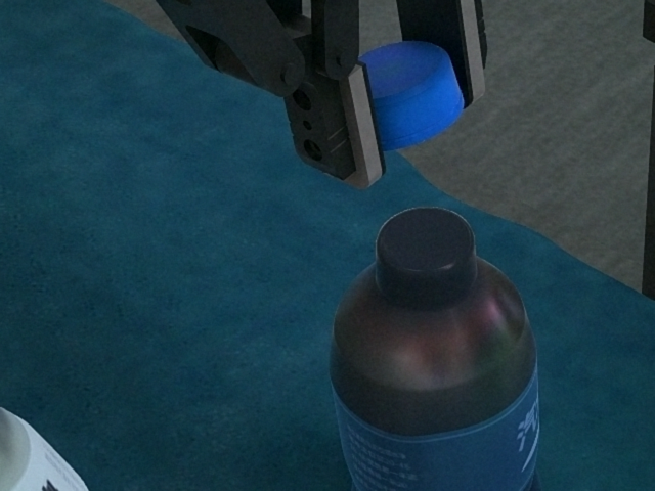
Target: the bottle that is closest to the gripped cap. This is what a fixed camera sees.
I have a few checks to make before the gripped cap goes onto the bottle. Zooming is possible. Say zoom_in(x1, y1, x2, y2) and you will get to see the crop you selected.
zoom_in(220, 80, 510, 370)
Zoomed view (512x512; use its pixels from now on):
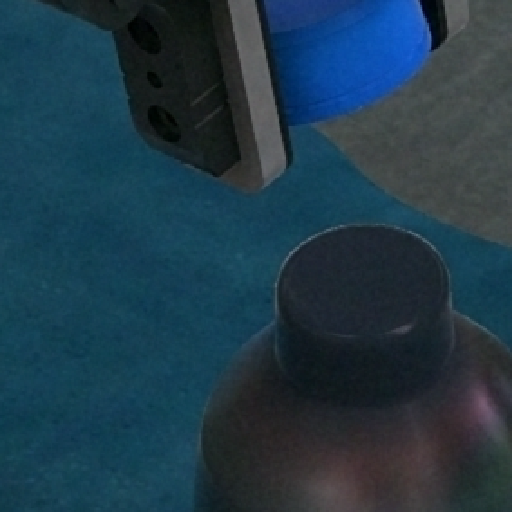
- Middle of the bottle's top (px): (362, 277)
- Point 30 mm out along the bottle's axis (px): (355, 134)
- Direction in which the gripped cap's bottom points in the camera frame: [0.28, 0.82, 0.50]
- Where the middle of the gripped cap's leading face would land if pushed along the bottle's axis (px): (331, 250)
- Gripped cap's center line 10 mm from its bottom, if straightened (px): (317, 15)
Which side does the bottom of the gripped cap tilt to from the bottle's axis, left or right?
Right
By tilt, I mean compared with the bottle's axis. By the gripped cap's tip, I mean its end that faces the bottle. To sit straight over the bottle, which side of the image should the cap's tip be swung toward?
Left
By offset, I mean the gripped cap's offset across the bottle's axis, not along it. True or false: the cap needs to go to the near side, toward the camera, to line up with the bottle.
True
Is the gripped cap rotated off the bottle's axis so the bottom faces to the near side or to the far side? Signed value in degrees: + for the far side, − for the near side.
-12
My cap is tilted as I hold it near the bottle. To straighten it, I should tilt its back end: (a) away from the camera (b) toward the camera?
b
